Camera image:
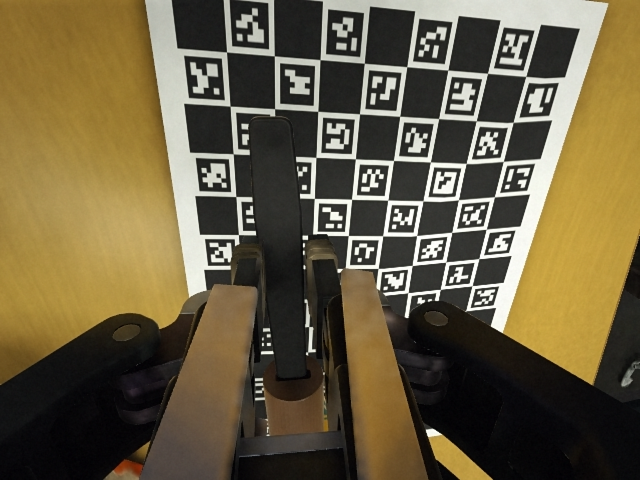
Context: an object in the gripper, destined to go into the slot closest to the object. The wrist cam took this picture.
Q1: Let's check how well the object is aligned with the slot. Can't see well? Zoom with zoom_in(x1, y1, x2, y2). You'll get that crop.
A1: zoom_in(230, 280, 360, 410)
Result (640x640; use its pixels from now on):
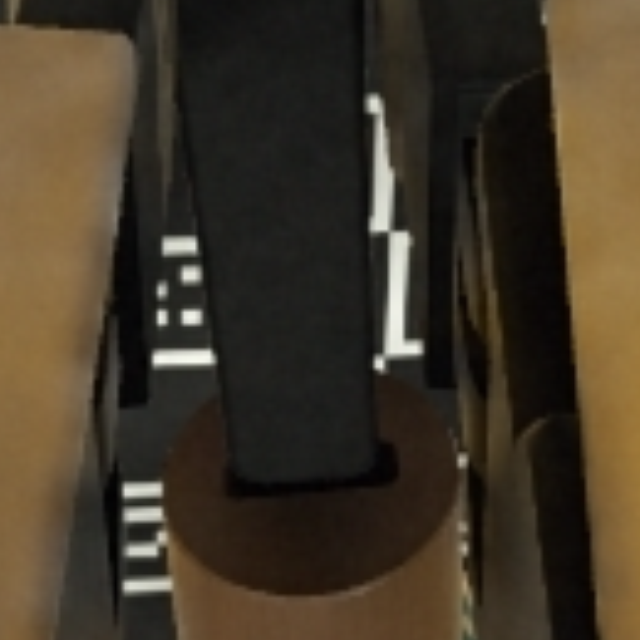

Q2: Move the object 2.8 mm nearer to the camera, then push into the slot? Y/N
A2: No. That move goes the wrong way. Shift the object 2.8 mm further from the camera. Then guide it straight in.

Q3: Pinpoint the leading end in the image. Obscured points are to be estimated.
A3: (306, 469)

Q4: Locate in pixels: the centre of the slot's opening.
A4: (311, 469)

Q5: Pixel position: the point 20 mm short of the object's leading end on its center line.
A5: (292, 291)

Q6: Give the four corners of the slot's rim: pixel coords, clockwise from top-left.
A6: (223, 455), (395, 439), (400, 484), (223, 501)

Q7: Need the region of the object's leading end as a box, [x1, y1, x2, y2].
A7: [239, 447, 374, 492]

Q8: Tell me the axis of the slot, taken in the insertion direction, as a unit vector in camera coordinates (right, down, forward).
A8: [0.01, 0.89, 0.46]

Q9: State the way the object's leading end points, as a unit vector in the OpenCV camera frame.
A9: [0.02, 0.89, 0.46]

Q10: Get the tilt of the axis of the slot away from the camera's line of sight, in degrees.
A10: 41.8

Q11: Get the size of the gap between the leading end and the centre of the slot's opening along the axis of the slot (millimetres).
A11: 3.1

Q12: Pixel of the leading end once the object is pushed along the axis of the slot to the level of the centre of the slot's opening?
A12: (308, 495)

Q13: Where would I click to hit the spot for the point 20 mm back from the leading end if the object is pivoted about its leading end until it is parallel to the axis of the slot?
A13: (294, 293)
